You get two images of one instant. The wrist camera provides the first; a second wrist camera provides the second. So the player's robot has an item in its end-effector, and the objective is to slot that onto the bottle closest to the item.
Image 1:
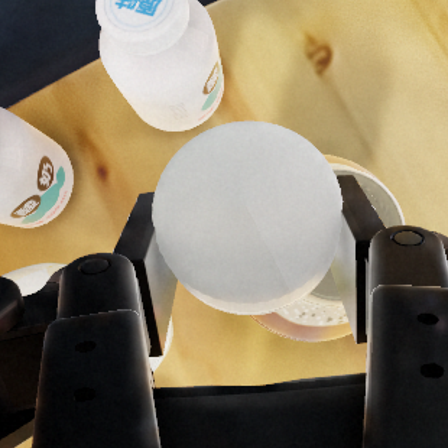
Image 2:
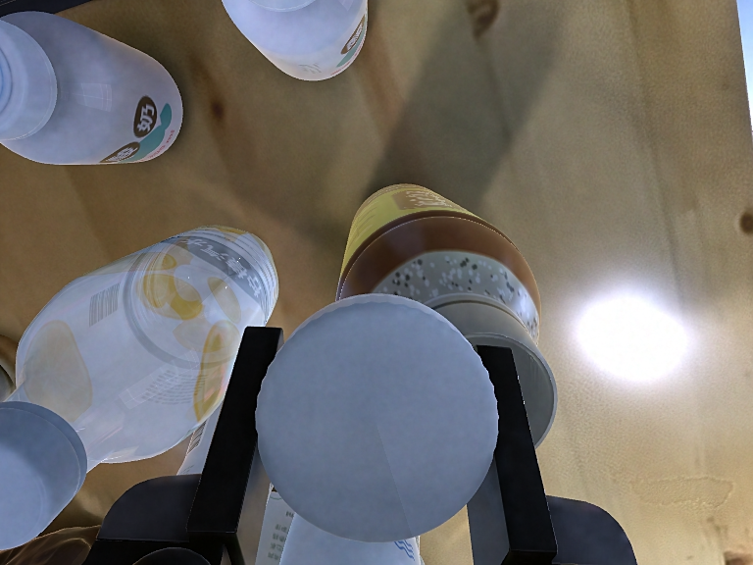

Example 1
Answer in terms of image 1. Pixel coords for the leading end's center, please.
(250, 228)
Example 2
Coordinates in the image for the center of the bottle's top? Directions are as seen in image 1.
(339, 235)
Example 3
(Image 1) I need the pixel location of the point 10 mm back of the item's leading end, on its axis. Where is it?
(247, 214)
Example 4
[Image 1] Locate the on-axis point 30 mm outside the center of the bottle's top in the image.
(363, 223)
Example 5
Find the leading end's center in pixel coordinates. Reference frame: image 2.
(376, 398)
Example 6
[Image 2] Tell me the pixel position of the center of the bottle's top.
(477, 405)
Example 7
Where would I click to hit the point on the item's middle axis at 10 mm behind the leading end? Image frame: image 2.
(376, 414)
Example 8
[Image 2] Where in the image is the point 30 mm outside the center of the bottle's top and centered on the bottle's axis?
(522, 508)
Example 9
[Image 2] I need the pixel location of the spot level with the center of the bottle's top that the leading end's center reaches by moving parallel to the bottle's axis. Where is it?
(375, 385)
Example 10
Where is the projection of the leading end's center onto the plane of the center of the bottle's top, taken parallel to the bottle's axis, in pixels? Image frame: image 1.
(251, 230)
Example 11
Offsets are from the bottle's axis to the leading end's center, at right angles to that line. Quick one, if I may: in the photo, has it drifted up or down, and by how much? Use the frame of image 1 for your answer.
Up, 1.3 mm
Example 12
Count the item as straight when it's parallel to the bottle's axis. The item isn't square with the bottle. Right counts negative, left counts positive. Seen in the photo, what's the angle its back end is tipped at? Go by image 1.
2°
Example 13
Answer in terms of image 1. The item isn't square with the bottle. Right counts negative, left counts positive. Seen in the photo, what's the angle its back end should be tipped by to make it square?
-2°
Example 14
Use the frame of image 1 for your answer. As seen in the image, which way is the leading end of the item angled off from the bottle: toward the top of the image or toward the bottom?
bottom
